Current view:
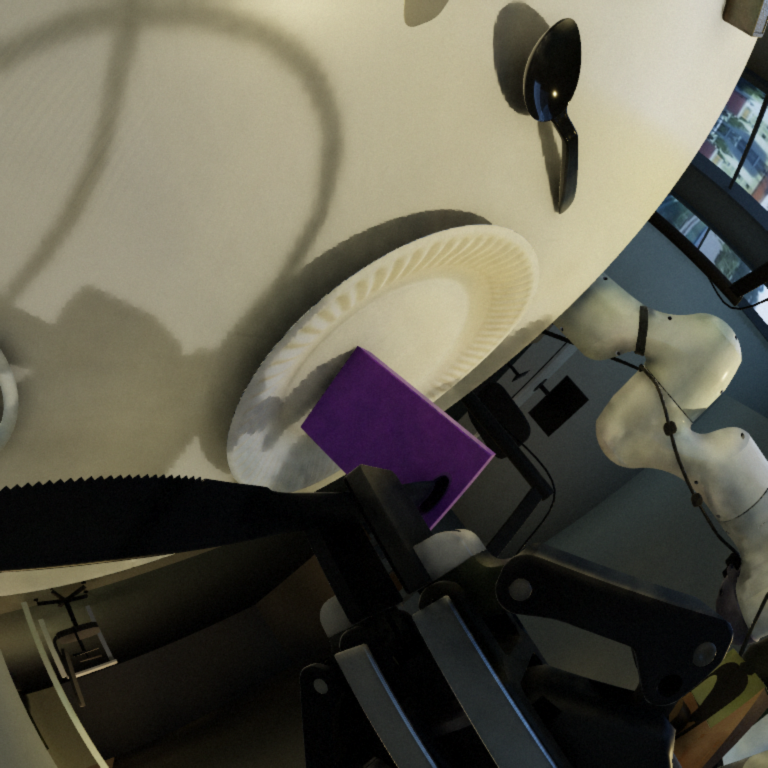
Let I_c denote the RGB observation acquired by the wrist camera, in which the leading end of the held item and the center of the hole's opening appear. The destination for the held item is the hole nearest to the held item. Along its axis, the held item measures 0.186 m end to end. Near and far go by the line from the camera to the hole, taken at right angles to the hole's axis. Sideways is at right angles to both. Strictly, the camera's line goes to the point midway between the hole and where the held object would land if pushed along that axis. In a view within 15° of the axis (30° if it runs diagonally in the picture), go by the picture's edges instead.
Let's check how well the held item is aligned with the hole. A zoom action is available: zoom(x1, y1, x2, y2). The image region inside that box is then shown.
zoom(390, 430, 490, 530)
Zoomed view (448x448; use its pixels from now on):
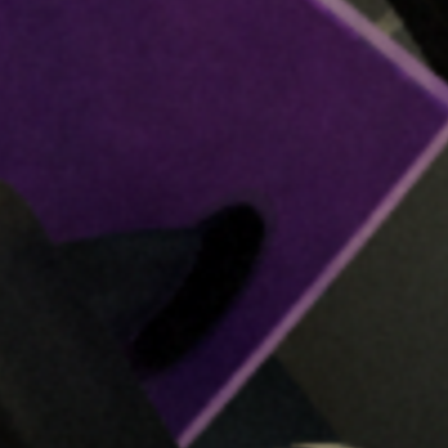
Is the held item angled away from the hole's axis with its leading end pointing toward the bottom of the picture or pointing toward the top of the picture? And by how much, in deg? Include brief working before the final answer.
Leading end at x=160, y=296
10 mm back along its center line: x=129, y=302
If it were straight, that would be at x=129, y=310
The difference has a component of 6.8 px toward the top of the picture
At about 9.99 px/mm, that's 6.8 / 9.99 = 0.7 mm
Its rear end leans asin(0.7 / 10) = 4° that way, so its leading end points toward the bottom of the picture
Answer: down, 4°
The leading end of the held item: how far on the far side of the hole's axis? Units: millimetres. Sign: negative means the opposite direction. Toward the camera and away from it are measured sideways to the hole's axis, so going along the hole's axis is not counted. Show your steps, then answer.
Leading end at x=160, y=296, hole at x=179, y=299
Gap along the axis ≈ 0.9 mm
Pushed straight in, it lands at x=162, y=295
Its miss has a component of 14.0 px to the far side
Scale that way ≈ 9.09 px/mm
Offset = 14.0 / 9.09 = 1.5 mm
Answer: +1.5
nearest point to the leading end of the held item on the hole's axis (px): x=177, y=300
